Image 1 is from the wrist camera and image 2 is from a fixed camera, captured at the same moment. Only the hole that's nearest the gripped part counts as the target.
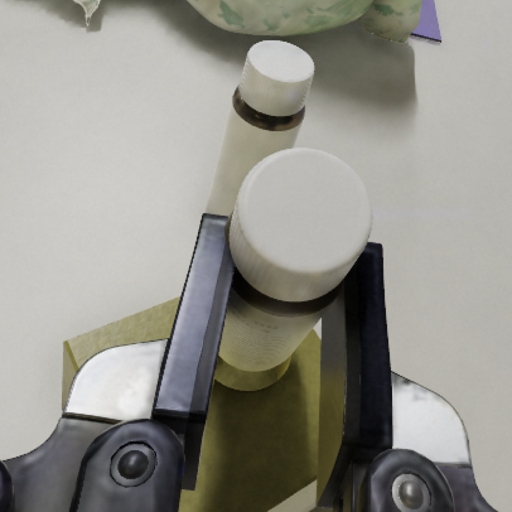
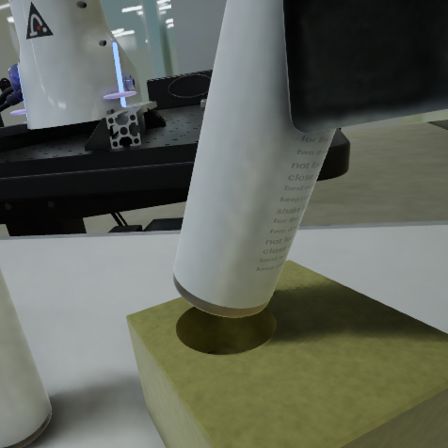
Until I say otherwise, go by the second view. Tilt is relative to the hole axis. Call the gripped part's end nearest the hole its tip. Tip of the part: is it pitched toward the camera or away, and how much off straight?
Away, 6°

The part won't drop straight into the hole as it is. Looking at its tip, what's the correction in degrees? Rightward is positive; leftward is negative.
+18°
